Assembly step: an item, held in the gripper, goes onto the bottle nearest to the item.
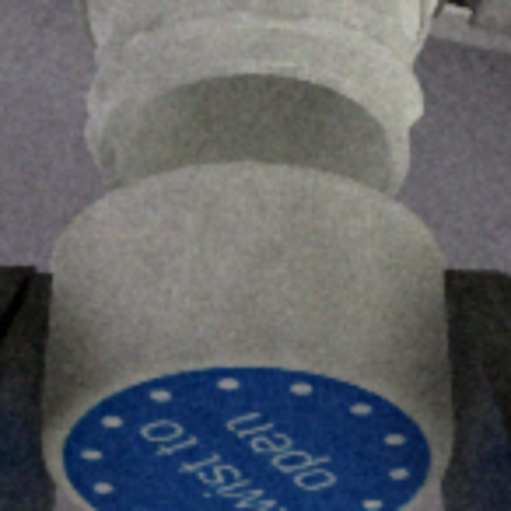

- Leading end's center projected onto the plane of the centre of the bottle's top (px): [250, 178]
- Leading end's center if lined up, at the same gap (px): [251, 266]
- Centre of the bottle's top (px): [253, 163]

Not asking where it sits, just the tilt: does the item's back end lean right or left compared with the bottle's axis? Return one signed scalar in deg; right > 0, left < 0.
0
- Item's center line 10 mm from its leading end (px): [247, 396]
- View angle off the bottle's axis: 54°
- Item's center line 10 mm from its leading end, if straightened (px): [246, 397]
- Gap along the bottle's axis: 9.6 mm
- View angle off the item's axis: 56°

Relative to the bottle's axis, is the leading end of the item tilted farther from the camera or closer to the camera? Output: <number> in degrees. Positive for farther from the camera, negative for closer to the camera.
1
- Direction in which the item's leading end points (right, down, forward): [0.00, -0.73, 0.69]

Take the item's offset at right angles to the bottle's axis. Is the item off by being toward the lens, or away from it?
Away from the lens, 2.0 mm.

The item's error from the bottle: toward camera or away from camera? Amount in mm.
Away from camera, 2.0 mm.
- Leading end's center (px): [248, 280]
